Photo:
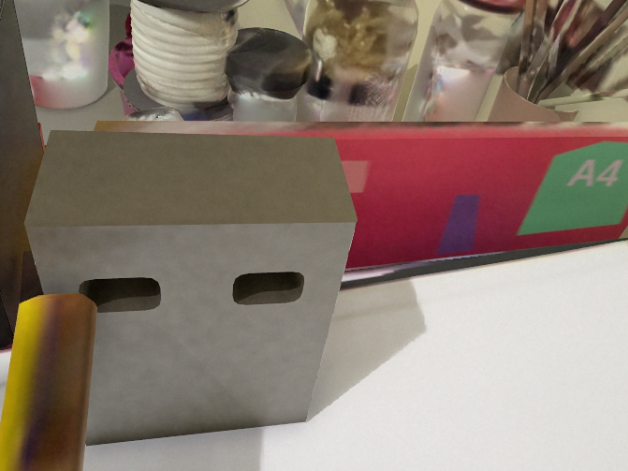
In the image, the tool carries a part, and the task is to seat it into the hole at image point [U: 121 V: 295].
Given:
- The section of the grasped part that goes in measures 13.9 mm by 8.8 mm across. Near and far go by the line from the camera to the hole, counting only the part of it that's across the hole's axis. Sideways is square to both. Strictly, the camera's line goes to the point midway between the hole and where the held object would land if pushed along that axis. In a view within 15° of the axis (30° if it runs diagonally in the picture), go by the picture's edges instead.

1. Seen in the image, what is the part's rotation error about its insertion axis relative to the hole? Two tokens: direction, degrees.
anticlockwise 2.6
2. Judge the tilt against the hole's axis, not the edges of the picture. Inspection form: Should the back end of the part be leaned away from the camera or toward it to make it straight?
The back end should be leaned 16.0° toward the camera.
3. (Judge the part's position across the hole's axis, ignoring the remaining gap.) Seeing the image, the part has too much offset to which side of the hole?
The left
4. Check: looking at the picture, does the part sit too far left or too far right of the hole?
Too far left
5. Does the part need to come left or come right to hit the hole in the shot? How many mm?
Right, 11.8 mm
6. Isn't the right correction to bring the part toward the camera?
No
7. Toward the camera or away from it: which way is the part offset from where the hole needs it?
Toward
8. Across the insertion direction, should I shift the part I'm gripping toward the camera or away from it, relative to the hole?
I should shift it away from the camera.
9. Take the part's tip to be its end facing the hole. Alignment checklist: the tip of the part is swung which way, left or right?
left
